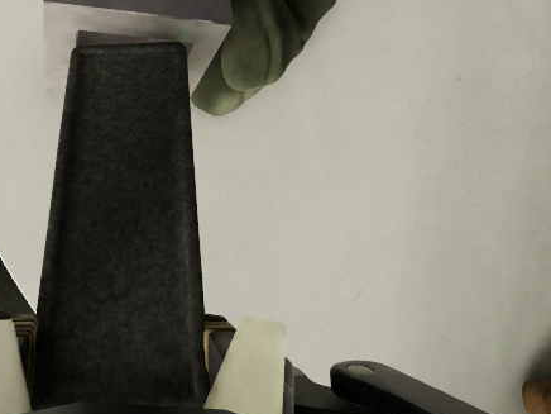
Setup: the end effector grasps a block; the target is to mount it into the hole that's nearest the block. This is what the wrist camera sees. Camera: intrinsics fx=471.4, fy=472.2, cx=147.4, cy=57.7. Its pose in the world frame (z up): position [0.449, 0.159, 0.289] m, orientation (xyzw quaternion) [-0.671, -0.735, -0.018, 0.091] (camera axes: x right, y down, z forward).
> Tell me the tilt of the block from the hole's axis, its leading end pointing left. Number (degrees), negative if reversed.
0
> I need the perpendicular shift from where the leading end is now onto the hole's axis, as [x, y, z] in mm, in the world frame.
[1.4, 0.0, -3.0]
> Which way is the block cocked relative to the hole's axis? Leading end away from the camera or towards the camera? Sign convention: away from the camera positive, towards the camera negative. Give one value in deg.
8
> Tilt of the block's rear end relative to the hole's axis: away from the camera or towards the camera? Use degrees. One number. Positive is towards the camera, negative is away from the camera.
8
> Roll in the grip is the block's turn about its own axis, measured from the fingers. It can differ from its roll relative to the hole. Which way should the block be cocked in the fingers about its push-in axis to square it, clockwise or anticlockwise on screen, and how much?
clockwise, 6°
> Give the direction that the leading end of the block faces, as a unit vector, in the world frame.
[-0.84, 0.02, -0.55]
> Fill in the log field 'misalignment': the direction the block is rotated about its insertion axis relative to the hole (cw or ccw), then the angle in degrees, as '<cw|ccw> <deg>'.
ccw 14
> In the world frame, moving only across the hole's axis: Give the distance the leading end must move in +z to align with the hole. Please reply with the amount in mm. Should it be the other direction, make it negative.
-3
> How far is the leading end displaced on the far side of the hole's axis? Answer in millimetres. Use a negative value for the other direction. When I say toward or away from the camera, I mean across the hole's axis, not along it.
-3
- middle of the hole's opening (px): (131, 57)
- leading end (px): (131, 64)
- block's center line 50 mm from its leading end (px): (129, 168)
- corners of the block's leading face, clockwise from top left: (75, 43), (183, 39), (183, 84), (86, 87)
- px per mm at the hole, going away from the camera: 1.1
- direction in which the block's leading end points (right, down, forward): [0.00, -0.77, 0.63]
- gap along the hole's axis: 6 mm
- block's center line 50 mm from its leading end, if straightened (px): (128, 175)
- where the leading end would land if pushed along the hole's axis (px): (132, 53)
